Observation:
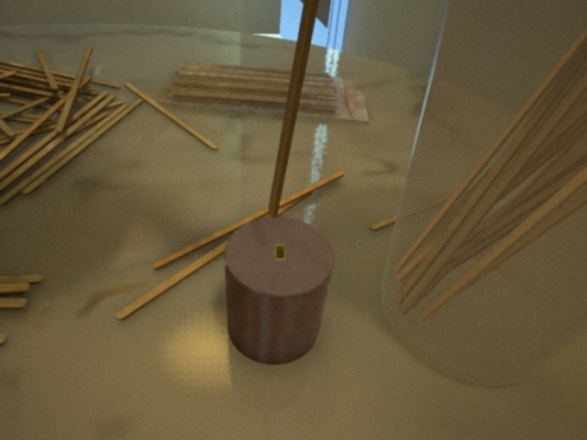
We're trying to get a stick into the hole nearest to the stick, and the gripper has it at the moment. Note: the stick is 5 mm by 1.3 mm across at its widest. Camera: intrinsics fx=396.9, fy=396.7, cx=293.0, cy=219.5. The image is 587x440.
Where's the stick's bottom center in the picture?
x=272, y=215
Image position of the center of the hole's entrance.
x=279, y=251
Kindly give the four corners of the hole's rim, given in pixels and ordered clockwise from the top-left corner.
x=275, y=245, x=283, y=245, x=284, y=258, x=275, y=258
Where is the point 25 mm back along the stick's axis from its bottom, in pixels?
x=283, y=153
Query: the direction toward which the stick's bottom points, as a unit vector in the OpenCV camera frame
[-0.17, 0.75, 0.64]
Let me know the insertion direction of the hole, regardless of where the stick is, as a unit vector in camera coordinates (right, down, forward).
[-0.08, 0.75, 0.65]
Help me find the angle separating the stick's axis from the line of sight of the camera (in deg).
50
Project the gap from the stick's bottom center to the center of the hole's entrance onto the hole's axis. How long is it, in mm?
17.3 mm
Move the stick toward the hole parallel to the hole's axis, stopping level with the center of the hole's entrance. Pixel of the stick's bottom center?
x=269, y=251
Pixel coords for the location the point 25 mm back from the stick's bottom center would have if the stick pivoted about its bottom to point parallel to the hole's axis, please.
x=276, y=152
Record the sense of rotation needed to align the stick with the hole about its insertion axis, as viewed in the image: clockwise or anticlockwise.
clockwise
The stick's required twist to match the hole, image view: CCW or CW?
CW
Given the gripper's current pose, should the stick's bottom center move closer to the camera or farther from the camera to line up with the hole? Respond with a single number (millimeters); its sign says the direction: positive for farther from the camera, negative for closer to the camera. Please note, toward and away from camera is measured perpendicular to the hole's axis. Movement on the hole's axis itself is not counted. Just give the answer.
+0.1
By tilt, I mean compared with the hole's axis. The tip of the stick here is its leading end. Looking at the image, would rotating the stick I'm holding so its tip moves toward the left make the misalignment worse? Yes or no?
Yes
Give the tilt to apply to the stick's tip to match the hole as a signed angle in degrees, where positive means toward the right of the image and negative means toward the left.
+5°
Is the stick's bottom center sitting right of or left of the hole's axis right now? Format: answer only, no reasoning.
left
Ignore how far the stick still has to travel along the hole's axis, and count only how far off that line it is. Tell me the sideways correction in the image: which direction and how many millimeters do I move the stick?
Right, 3.7 mm
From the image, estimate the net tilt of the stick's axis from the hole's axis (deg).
5
